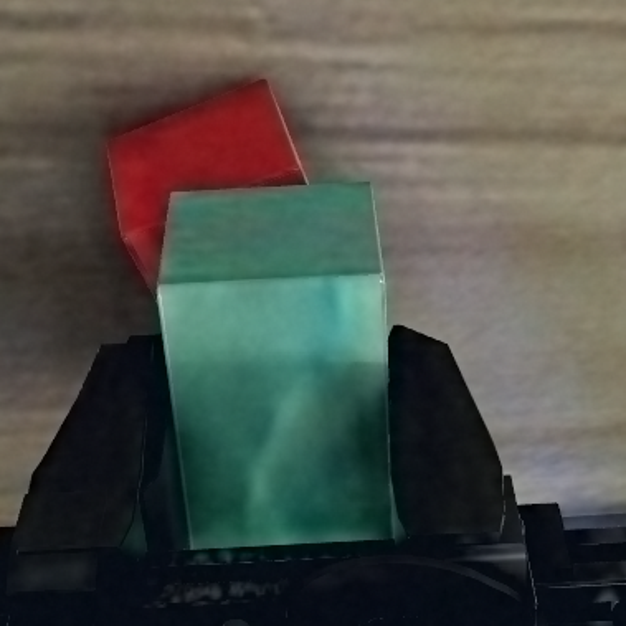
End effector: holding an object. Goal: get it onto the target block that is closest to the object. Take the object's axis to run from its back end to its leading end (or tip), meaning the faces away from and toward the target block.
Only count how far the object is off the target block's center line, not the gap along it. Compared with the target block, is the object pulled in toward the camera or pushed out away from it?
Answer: Pulled in
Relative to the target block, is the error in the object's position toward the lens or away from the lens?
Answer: Toward the lens
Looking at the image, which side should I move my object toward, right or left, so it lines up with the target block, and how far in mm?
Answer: Left, 0.7 mm
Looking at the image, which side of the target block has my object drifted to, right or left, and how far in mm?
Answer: Right, 0.7 mm
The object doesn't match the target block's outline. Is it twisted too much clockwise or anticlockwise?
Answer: clockwise
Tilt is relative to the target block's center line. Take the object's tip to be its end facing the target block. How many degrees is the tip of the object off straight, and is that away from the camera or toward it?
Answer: 9°, away from the camera
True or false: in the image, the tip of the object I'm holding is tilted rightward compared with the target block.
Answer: True
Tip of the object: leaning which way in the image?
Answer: Right
